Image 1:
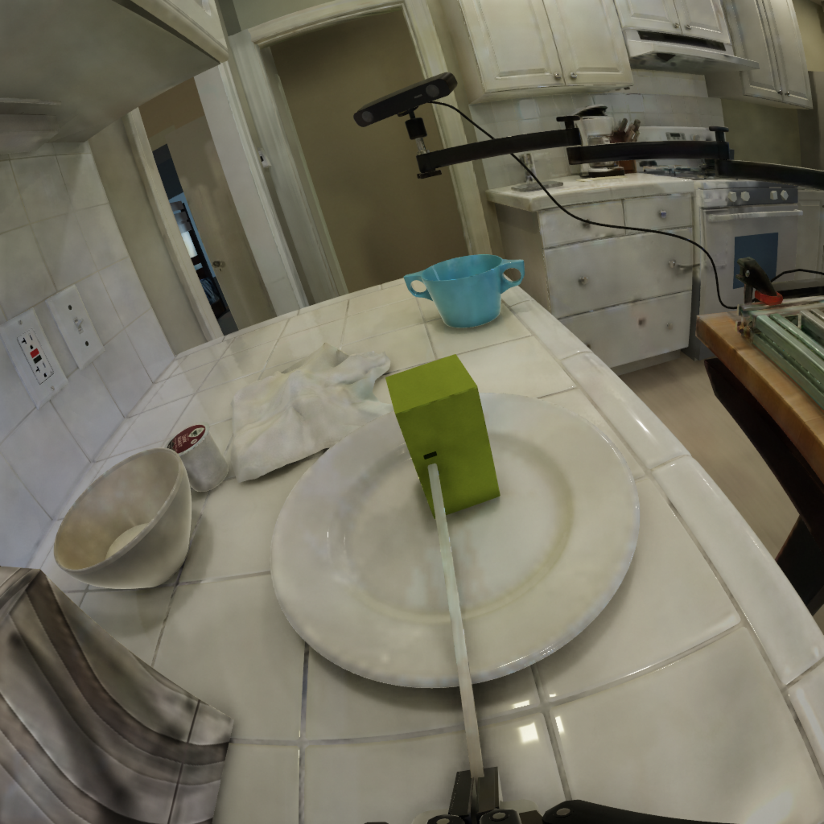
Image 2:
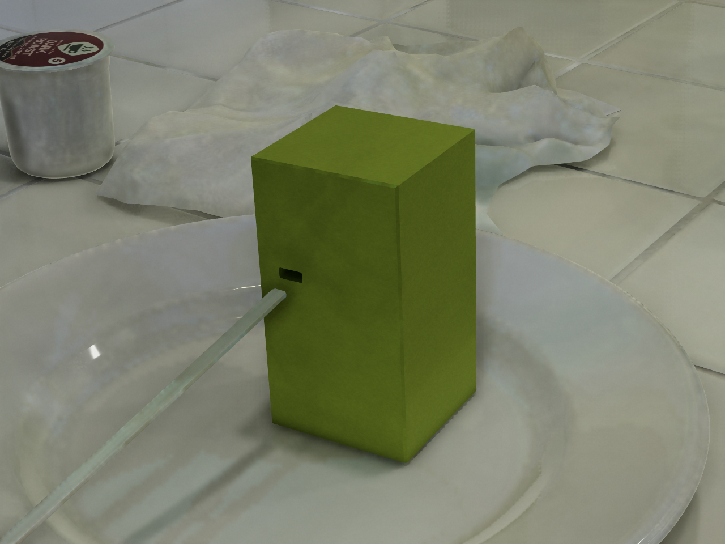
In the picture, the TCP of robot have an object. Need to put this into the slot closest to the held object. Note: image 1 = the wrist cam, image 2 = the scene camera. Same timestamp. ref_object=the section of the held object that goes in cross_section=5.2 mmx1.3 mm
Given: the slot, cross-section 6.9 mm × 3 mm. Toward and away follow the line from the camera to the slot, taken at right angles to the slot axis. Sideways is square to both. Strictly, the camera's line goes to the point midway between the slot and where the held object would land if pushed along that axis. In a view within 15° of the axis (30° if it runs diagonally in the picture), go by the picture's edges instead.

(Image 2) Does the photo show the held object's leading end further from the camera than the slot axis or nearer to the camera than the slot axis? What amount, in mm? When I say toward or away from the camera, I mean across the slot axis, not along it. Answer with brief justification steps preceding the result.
Image 2: leading end at (280, 291), slot at (290, 275)
Image 1: leading end at (432, 464), slot at (430, 455)
Let g be the gap along the axis, d the offset away from image 2's camera, and s the offset downward in image 2
s ≈ 1.8 mm
In image 2 it looks 4.5 mm out along the axis: 0.68 g + 0.73 d = 4.5
In image 1 it looks -0.7 mm across the axis (right is positive): -0.76 d + 0.65 s = -0.7
Solving: g = 4.0 mm, d = 2.5 mm
So: 2.5 mm further
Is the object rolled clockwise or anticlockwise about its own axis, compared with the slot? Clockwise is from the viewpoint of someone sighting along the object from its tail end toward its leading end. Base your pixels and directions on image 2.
Anticlockwise
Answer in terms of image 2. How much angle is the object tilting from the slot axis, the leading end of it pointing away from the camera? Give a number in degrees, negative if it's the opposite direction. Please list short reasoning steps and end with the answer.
Leading end at (280, 291)
50 mm back along its center line: (142, 418)
If it were straight, that would be at (156, 385)
The difference has a component of 38.2 px further from the camera
At about 2.85 px/mm, that's 38.2 / 2.85 = 13.4 mm
Its tail end leans asin(13.4 / 50) = 16° that way, so its leading end points nearer to the camera
So: -16
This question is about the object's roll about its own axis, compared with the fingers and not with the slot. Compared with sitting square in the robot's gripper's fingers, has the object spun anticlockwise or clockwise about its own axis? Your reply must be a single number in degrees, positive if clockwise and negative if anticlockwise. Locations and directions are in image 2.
-8
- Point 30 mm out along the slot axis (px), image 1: (443, 494)
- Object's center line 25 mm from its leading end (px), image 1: (438, 507)
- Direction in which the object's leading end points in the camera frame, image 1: [-0.09, -0.73, 0.68]
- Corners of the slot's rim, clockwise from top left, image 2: (278, 267), (301, 272), (302, 283), (279, 277)
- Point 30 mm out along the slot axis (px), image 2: (220, 327)
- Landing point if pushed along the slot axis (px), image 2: (289, 285)
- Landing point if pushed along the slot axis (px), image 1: (430, 460)
